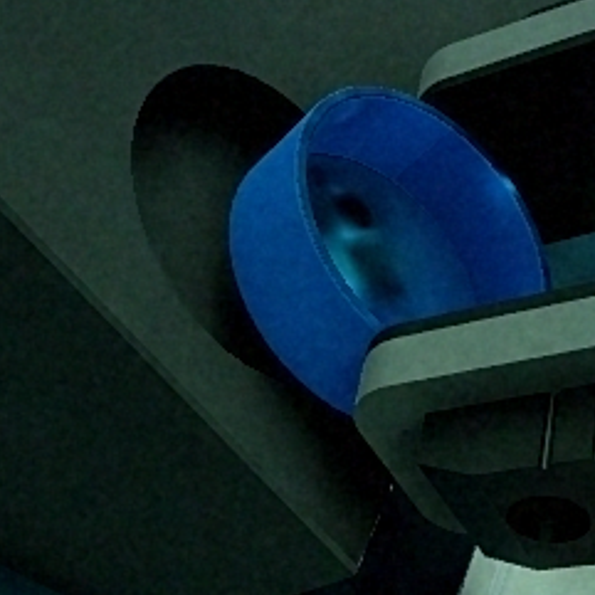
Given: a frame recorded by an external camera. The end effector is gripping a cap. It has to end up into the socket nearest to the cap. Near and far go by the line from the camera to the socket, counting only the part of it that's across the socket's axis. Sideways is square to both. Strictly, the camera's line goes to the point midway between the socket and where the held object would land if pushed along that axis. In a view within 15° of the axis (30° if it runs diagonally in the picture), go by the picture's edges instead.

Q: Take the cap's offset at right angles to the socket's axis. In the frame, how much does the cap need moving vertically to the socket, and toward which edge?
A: 9.4 mm, toward the top edge
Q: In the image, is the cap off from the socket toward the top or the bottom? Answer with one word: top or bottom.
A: bottom
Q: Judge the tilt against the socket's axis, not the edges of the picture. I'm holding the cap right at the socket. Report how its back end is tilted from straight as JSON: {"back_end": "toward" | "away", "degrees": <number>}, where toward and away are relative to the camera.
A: {"back_end": "toward", "degrees": 4}
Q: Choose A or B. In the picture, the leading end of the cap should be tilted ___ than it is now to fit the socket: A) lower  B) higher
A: B
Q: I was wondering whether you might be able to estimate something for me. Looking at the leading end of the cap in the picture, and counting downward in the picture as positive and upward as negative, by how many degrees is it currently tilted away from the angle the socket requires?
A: +8°
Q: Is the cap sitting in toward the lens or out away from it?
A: out
